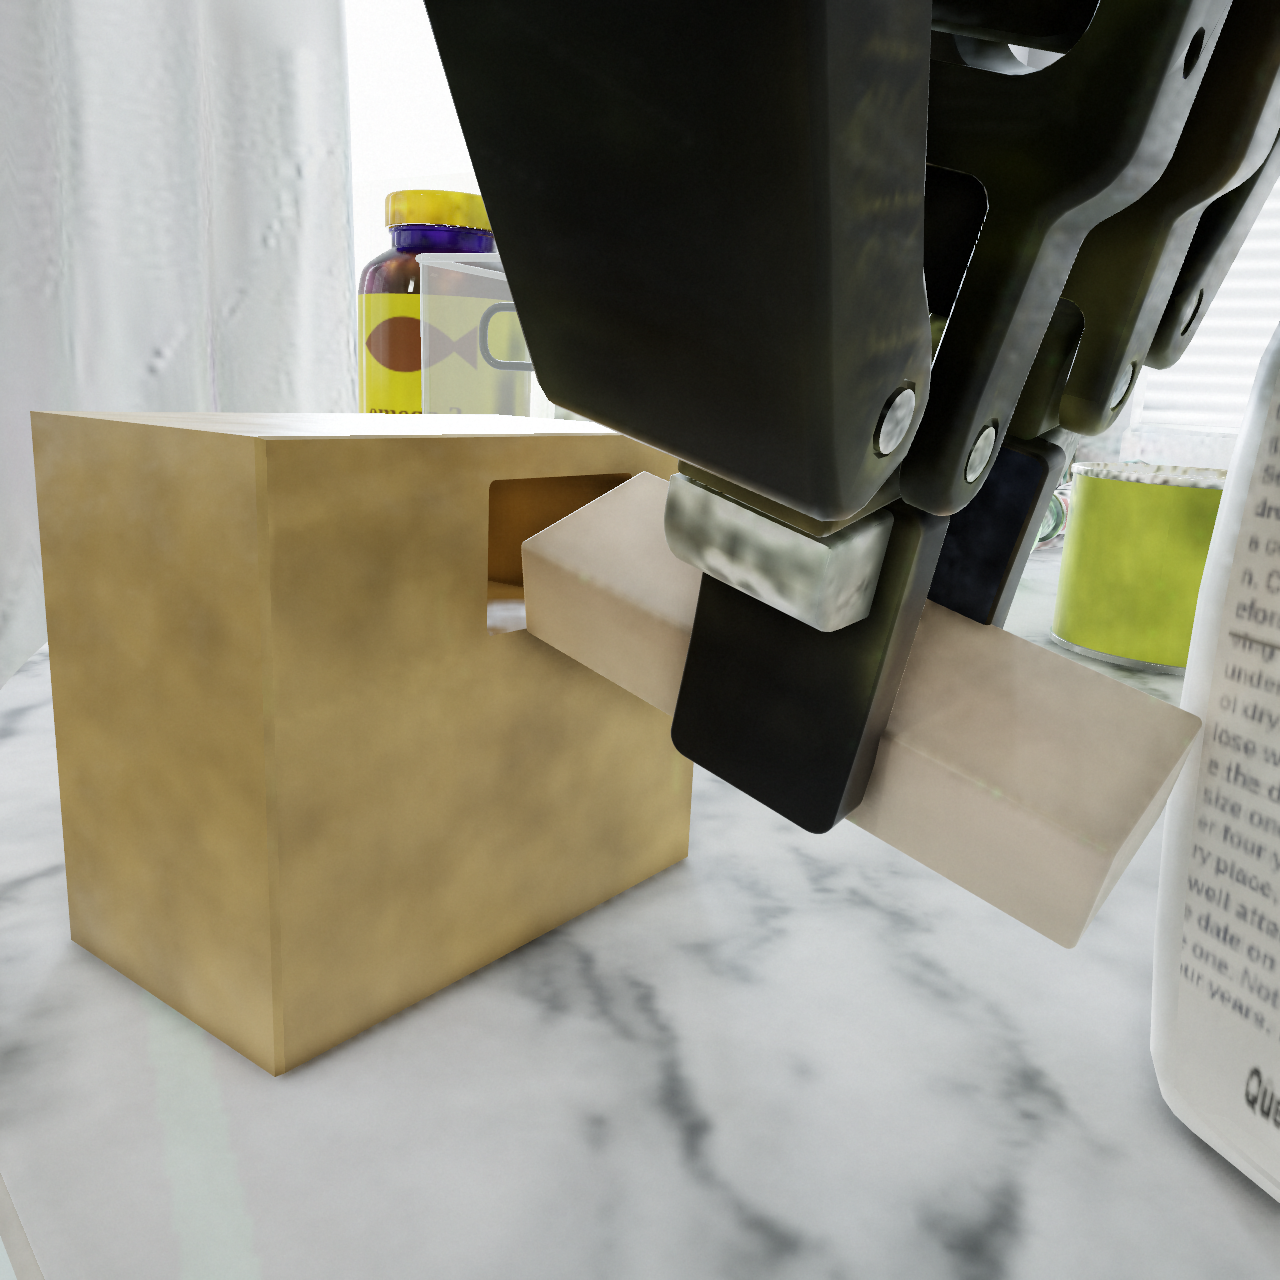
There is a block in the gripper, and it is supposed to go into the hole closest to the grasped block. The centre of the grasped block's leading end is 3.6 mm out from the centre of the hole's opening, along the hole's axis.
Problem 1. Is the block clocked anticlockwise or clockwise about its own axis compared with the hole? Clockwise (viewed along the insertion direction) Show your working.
Across its leading end, its midline runs from (583, 502) to (585, 591)
Matched to the hole, that would run from (597, 497) to (572, 597)
So it's rolled about 21° anticlockwise
Final answer: Anticlockwise

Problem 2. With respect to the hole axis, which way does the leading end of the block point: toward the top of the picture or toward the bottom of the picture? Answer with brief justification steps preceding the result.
Leading end at (584, 548)
50 mm back along its center line: (907, 713)
If it were straight, that would be at (932, 606)
The difference has a component of 111.7 px toward the bottom of the picture
At about 8.92 px/mm, that's 111.7 / 8.92 = 12.5 mm
Its tail end leans asin(12.5 / 50) = 14° that way, so its leading end points toward the top of the picture
Final answer: Up

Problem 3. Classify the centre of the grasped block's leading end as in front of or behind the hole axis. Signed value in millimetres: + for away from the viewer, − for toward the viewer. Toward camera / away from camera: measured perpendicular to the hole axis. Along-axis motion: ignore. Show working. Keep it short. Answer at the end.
Leading end at (584, 548), hole at (564, 549)
Gap along the axis ≈ 3.6 mm
Pushed straight in, it lands at (564, 545)
Its miss has a component of 0.2 px toward the viewer
Scale that way ≈ 4.69 px/mm
Offset = 0.2 / 4.69 = 0.0 mm
Final answer: 0.0

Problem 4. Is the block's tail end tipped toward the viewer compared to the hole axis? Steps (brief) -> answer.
If it were straight, the block would be seen about 51° from end-on
It's seen about 55° from end-on
Its tail end leans 55 - 51 = 4° away from the viewer, so its leading end points toward the viewer
Final answer: No

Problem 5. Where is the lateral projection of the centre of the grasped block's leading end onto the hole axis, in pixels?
(584, 552)
